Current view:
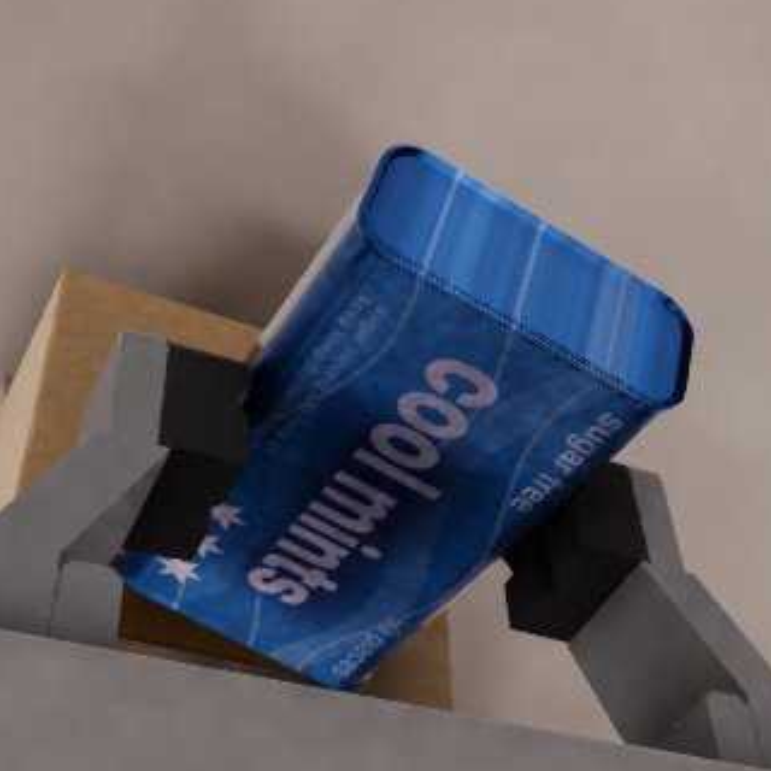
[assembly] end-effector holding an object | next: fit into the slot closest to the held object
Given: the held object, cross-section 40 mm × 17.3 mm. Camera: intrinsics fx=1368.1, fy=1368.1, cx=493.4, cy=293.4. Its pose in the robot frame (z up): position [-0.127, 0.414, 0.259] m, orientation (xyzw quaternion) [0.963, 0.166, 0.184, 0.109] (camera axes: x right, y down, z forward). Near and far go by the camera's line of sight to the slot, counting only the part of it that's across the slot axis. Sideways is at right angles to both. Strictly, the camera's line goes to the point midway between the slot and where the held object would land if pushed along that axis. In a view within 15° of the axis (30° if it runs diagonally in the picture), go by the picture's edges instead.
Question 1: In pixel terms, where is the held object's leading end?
(254, 591)
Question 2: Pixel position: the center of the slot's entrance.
(223, 601)
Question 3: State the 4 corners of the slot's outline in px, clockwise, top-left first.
(89, 515), (354, 579), (355, 686), (70, 627)
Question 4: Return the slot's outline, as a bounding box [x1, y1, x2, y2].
[70, 515, 355, 686]
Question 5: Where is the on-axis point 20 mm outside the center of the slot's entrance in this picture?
(278, 522)
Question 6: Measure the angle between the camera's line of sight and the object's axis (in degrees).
34
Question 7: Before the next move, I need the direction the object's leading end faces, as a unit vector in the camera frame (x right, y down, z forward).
[-0.50, 0.57, 0.65]
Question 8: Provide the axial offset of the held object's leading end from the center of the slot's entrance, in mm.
2.3
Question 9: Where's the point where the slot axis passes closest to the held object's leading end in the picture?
(229, 593)
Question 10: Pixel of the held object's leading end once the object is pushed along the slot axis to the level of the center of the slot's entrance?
(248, 600)
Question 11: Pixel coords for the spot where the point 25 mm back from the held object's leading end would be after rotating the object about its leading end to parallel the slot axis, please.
(326, 490)
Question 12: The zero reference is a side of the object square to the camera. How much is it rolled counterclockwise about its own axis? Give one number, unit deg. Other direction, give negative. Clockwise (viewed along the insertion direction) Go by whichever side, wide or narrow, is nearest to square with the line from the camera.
17
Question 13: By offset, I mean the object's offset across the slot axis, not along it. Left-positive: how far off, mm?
-2.8 mm
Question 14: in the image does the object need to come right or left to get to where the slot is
left
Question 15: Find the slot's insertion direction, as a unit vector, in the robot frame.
[-0.01, -0.87, -0.50]
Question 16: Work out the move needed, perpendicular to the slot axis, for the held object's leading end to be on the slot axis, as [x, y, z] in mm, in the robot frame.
[-3.7, -0.5, 1.0]
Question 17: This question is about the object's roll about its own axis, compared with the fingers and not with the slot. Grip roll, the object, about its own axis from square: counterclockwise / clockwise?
Clockwise
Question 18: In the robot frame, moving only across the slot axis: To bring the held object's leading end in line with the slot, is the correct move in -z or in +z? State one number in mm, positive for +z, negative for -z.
1.0
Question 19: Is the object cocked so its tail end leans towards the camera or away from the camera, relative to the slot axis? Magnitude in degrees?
6° towards
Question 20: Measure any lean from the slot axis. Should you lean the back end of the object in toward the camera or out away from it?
away
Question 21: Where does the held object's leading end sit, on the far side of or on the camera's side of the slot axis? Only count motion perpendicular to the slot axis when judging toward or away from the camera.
Far side
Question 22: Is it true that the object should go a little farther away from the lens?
No
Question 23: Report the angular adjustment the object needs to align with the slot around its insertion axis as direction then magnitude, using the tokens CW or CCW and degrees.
CCW 15
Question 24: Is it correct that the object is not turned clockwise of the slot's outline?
No
